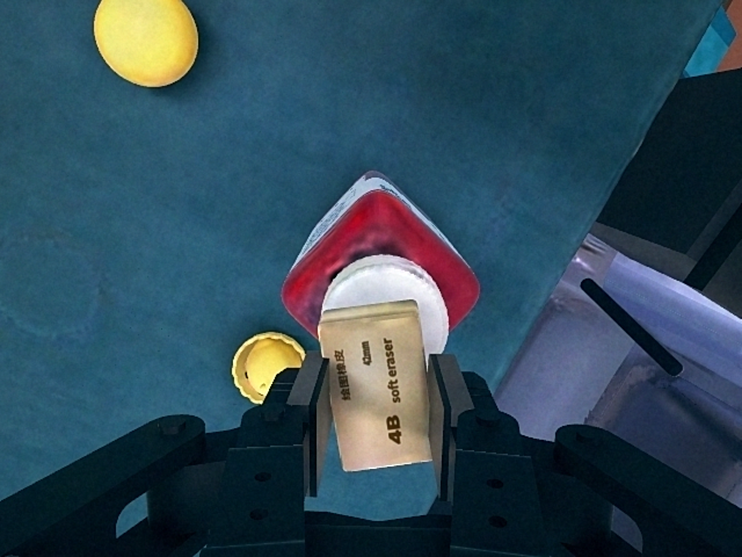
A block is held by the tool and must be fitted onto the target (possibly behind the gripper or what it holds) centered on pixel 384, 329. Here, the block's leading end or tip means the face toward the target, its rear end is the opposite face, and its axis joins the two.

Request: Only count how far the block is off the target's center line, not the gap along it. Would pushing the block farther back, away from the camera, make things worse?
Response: Yes

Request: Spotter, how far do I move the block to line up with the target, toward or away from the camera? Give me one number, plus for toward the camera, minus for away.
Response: +9.4 mm

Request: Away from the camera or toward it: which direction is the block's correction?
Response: Toward the camera.

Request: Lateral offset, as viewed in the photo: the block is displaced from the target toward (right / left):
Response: Left

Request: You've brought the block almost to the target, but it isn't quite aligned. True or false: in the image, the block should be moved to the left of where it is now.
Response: False

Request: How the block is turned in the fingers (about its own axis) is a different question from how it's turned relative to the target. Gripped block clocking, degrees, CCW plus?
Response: +9°
